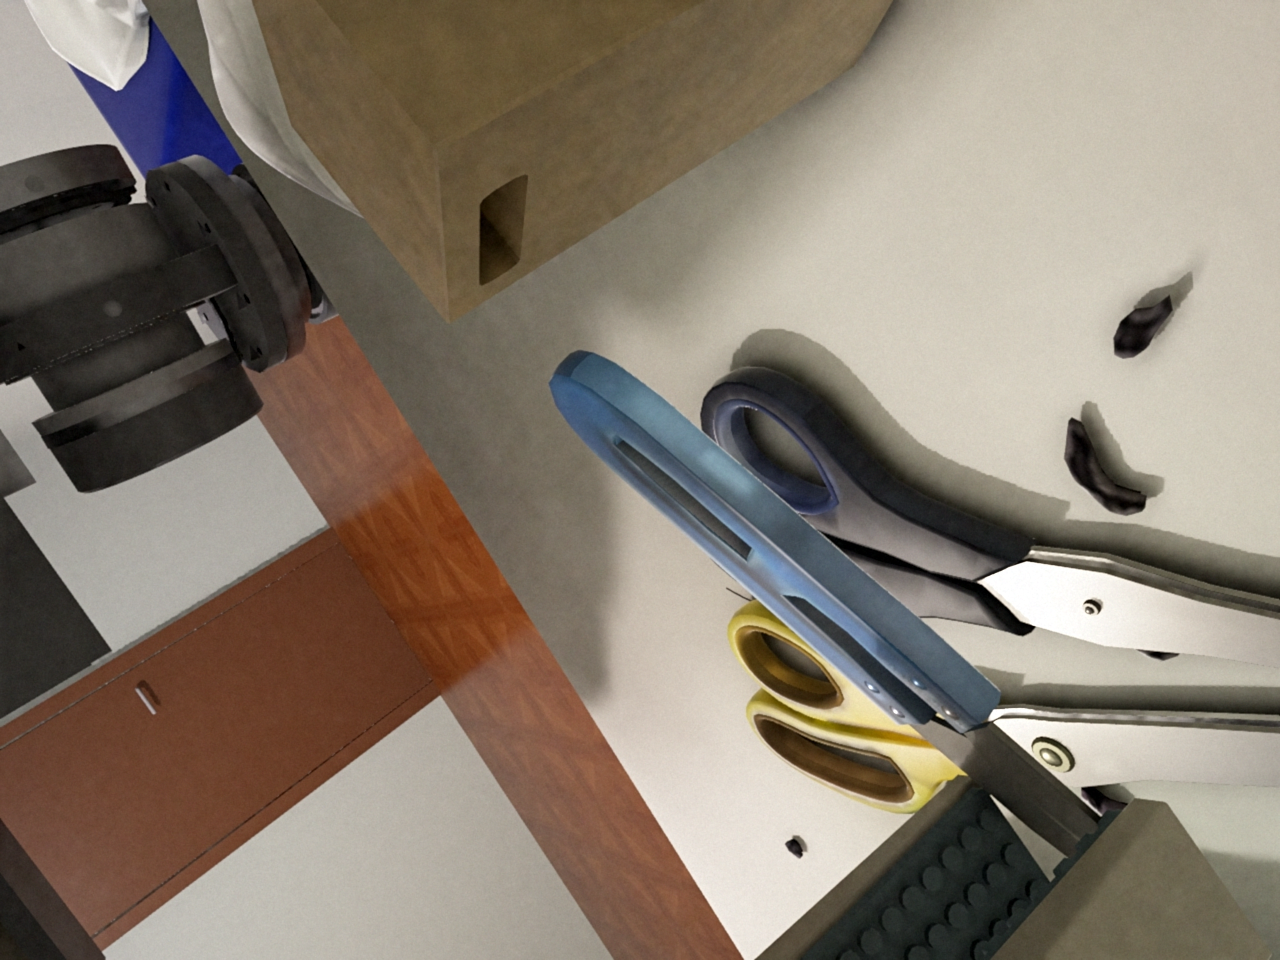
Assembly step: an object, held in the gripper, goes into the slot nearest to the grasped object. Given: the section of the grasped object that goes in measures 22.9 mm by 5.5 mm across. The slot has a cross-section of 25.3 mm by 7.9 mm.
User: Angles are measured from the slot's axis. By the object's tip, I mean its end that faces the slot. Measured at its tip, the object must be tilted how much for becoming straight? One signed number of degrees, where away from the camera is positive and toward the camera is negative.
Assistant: +3°
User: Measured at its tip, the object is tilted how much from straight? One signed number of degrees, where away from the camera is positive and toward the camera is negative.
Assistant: -3°
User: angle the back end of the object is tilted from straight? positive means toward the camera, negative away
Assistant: -3°
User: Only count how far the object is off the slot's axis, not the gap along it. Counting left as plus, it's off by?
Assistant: 5.5 mm
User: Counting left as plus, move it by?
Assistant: -5.5 mm
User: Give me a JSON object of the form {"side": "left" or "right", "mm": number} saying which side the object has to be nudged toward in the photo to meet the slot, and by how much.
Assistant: {"side": "right", "mm": 5.5}
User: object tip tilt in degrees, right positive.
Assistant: -10
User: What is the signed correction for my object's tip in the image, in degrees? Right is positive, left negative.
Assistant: 10°
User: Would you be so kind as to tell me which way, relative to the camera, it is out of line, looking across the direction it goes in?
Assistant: Toward the camera
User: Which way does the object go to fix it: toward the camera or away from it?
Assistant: Away from the camera, 5.0 mm.
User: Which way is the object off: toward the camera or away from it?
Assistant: Toward the camera, 5.0 mm.
